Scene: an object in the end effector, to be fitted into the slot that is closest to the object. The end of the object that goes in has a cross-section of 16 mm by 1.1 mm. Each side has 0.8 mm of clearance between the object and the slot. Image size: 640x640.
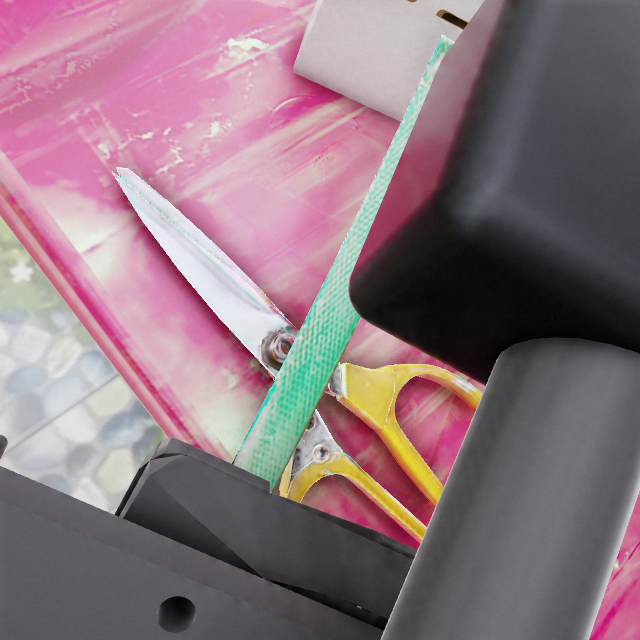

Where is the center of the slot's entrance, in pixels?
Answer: (466, 26)
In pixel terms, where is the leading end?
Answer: (461, 47)
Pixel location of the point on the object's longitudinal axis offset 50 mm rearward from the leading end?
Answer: (394, 182)
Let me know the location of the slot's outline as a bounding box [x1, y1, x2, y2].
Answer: [441, 11, 491, 41]
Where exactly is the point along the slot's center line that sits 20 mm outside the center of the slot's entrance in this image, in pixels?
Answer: (454, 76)
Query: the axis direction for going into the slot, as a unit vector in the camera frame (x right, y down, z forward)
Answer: [0.25, -0.94, 0.24]
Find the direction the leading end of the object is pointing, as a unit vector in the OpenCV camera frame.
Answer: [0.44, -0.89, 0.08]
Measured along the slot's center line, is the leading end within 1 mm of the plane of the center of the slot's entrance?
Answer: No
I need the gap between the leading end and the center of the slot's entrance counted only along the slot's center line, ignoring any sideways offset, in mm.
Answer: 8.7 mm
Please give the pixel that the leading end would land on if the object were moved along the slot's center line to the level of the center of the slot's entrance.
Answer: (466, 26)
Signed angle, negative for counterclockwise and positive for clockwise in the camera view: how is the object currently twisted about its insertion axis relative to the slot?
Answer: -3°
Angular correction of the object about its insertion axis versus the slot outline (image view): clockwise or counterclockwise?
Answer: clockwise
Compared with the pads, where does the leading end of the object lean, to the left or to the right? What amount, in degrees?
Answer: Left, 1°
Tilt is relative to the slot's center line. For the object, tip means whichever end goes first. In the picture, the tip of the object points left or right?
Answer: right
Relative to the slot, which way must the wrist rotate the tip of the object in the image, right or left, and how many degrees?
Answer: Left, 12 degrees
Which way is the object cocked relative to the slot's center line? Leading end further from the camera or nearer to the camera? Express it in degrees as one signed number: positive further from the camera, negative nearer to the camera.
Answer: -7
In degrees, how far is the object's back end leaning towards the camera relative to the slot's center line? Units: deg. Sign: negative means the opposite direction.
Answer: -7
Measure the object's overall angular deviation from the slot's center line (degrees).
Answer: 15°
